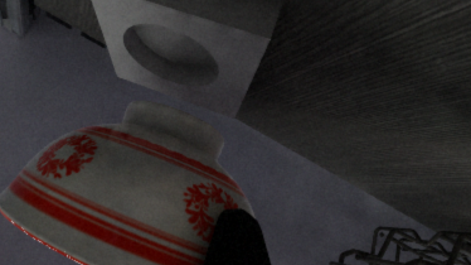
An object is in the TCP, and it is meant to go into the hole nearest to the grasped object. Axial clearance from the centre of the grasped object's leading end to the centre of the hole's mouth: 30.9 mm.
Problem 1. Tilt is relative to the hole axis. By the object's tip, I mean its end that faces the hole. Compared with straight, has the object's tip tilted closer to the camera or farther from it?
Closer to the camera.
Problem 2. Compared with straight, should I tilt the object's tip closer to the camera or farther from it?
Farther from the camera.
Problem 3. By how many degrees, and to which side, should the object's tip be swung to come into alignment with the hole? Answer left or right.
1.6 degrees, right
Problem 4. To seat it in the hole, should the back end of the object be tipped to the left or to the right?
left
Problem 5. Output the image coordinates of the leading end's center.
x=176, y=121
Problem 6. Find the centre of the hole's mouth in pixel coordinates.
x=169, y=58
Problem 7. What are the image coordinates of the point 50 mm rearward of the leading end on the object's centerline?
x=136, y=225
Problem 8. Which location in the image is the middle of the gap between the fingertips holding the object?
x=238, y=232
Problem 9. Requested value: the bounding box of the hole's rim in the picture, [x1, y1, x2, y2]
[123, 24, 218, 86]
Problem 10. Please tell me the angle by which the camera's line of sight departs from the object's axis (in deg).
76.6 deg
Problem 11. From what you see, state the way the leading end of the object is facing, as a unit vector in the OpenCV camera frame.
[0.37, -0.89, 0.28]
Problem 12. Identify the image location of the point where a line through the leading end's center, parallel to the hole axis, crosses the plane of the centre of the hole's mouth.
x=198, y=69
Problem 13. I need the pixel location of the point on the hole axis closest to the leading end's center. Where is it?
x=145, y=109
